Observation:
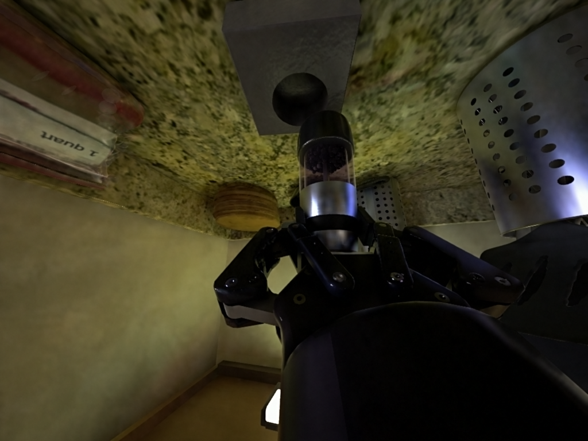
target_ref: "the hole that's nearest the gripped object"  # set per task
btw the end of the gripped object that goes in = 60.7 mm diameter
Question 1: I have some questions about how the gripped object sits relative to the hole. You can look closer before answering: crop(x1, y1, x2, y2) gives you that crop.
crop(210, 30, 470, 290)
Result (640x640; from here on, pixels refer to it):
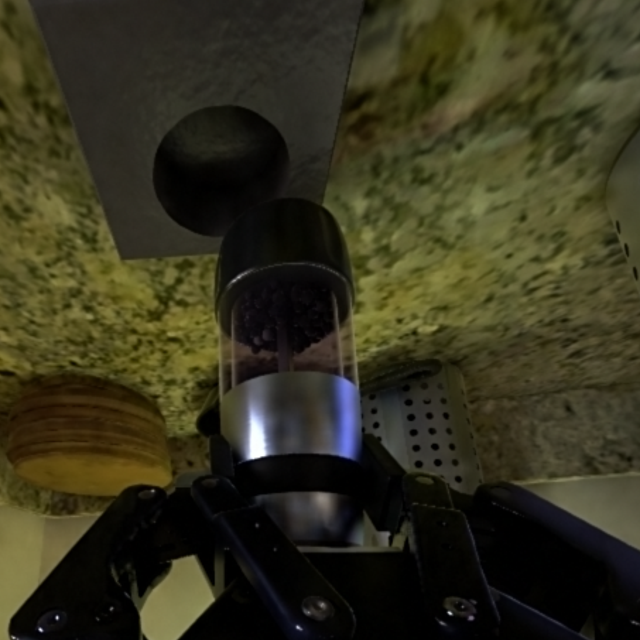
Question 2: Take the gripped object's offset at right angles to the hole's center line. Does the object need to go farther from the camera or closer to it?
Closer to the camera, by 16.8 mm.
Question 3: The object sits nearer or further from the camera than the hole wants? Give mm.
Further, 16.8 mm.
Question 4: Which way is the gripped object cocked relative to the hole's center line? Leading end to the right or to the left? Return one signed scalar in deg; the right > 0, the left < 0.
1
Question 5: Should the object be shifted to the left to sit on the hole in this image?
Yes
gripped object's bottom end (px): (279, 247)
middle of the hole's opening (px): (221, 181)
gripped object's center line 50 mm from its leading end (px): (284, 341)
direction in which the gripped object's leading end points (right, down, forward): [0.01, -0.96, 0.29]
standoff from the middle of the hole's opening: 24.7 mm
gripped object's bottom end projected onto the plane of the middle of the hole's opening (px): (276, 206)
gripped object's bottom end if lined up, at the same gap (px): (222, 224)
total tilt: 1°
